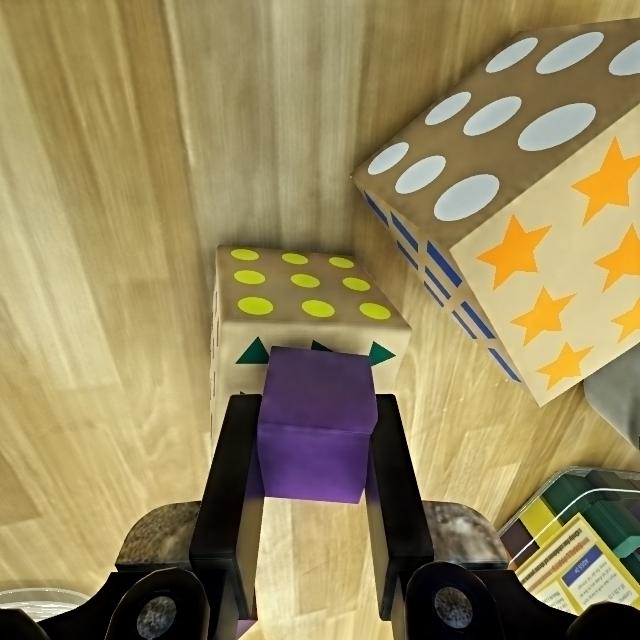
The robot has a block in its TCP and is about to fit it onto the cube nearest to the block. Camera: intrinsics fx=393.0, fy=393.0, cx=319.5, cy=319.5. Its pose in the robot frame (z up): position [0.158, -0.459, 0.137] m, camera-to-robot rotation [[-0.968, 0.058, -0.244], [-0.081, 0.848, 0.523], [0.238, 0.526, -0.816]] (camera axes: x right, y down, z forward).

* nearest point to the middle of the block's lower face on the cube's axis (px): [312, 416]
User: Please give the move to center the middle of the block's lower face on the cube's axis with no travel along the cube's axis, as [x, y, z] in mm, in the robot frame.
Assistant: [-0.2, 11.2, 0.0]
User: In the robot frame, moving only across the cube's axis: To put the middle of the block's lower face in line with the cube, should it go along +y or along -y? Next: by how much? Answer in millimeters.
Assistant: +y, 11 mm
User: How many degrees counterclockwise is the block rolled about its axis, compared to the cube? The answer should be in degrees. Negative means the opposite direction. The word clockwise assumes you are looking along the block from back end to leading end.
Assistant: +4
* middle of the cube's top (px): [308, 402]
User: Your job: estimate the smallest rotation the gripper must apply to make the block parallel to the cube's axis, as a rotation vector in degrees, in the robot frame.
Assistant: [3, -14, 0]
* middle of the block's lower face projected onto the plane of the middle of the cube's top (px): [310, 373]
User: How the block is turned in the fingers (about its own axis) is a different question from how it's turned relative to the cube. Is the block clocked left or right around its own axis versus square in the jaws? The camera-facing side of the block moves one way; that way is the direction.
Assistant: right
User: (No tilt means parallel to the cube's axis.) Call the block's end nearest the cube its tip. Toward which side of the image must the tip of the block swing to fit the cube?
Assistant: Left
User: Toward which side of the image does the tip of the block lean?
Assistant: Right
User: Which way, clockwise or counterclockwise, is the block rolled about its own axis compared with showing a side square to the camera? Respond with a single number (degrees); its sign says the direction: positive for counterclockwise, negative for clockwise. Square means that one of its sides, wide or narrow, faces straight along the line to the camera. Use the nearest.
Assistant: -6
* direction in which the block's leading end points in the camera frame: [0.01, -0.57, 0.82]
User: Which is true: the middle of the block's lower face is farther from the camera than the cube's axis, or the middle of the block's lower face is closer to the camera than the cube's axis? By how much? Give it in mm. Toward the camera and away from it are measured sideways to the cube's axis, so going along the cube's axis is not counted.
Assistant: closer, 11 mm
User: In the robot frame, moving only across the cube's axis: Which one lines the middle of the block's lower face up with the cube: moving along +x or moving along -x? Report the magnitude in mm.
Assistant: 0 mm
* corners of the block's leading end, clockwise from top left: [271, 344], [370, 354], [352, 422], [266, 414]
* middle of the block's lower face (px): [315, 386]
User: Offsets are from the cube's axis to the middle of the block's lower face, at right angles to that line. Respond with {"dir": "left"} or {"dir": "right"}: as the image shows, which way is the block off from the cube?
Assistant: {"dir": "right"}
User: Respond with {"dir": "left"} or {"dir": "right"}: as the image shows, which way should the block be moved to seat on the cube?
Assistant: {"dir": "left"}
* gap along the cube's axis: 5 mm
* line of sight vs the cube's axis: 46°
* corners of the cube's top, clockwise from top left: [222, 324], [415, 330], [369, 457], [211, 469]
